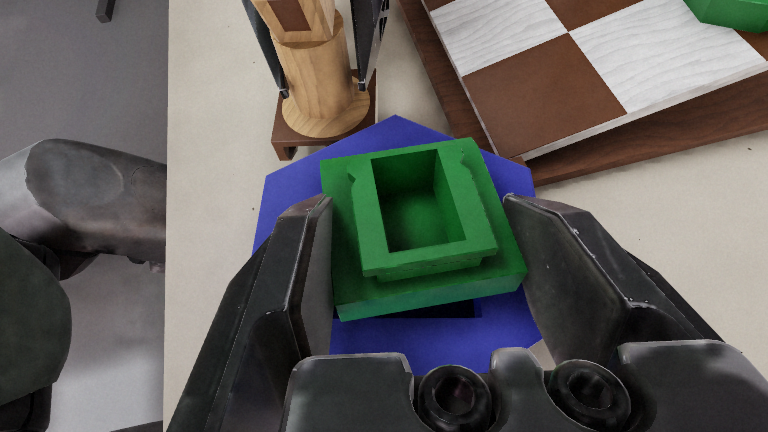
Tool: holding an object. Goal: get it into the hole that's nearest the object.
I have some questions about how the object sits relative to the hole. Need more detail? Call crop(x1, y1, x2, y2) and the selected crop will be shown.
crop(210, 60, 540, 390)
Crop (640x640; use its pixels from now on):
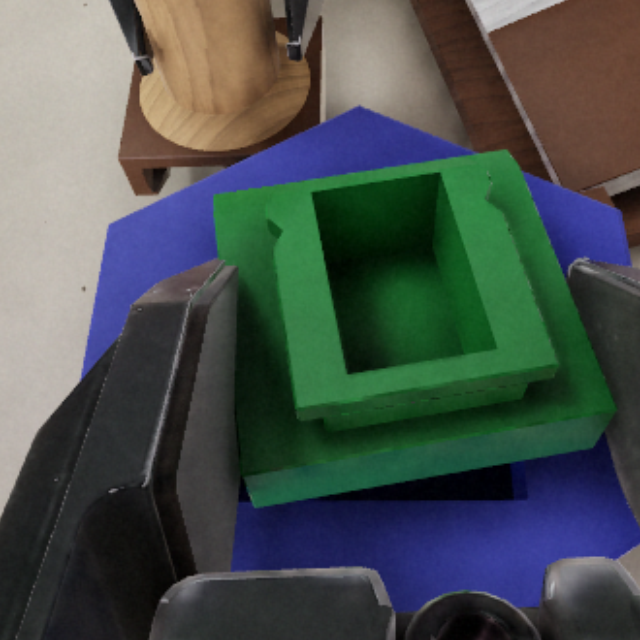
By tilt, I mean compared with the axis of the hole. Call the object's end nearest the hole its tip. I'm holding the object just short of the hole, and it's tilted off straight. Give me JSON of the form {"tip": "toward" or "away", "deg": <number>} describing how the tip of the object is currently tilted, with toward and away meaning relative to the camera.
{"tip": "toward", "deg": 4}
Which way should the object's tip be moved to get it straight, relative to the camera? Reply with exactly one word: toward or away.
away
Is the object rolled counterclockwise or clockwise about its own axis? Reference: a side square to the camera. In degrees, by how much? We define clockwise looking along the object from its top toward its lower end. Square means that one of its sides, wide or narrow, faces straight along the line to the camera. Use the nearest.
Counterclockwise, 14°
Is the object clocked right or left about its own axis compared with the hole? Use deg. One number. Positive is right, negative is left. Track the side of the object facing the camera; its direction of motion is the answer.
+10
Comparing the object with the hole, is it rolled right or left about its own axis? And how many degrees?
Right, 10°
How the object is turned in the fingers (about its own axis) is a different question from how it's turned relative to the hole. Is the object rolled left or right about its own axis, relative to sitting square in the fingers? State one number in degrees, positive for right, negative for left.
+8
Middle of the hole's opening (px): [360, 350]
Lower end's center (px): [391, 331]
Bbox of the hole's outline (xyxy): [198, 222, 528, 501]
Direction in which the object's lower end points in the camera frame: [0.04, 0.54, 0.84]
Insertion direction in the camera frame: [0.06, 0.47, 0.88]
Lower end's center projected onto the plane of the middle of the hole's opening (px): [391, 350]
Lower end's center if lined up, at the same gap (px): [358, 332]
